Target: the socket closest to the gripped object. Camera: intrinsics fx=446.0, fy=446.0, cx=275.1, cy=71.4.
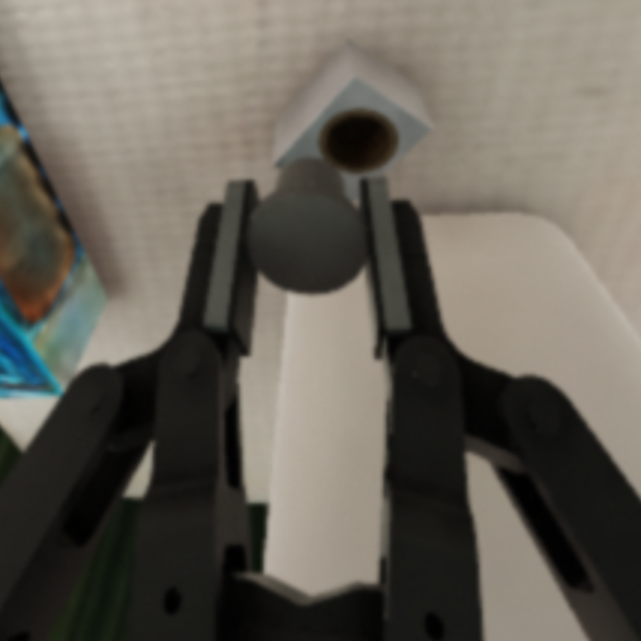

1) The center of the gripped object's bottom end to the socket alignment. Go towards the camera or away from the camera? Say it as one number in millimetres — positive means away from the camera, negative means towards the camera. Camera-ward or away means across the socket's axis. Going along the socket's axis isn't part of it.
5
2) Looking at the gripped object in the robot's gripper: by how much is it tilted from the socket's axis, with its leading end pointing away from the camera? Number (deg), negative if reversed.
8.7
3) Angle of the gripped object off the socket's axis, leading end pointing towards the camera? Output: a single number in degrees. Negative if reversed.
-8.7
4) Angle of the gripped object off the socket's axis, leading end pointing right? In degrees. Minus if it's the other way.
0.7
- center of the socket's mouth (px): [358, 142]
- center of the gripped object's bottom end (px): [310, 185]
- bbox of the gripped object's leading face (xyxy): [275, 154, 345, 215]
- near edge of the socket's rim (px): [356, 115]
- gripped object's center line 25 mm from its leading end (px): [307, 241]
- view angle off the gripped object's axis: 32.9°
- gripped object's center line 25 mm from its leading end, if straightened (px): [309, 252]
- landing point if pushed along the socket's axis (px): [310, 134]
